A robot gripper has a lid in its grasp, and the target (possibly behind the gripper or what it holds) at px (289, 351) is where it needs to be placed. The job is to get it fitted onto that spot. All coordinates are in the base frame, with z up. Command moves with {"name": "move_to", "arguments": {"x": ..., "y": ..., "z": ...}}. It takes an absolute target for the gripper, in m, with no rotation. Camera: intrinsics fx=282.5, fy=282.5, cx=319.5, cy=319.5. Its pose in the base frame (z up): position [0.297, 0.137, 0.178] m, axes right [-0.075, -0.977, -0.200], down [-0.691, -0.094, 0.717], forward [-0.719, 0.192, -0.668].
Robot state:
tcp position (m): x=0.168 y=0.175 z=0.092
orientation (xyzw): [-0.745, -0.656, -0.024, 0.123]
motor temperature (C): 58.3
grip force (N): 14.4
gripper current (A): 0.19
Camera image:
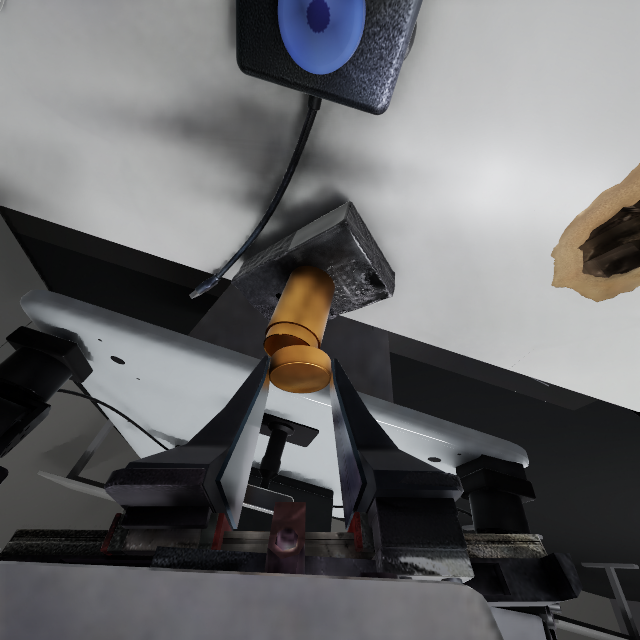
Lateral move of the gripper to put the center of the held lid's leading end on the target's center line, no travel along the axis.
{"name": "move_to", "arguments": {"x": 0.170, "y": 0.183, "z": 0.092}}
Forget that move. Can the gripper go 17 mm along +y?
{"name": "move_to", "arguments": {"x": 0.168, "y": 0.192, "z": 0.092}}
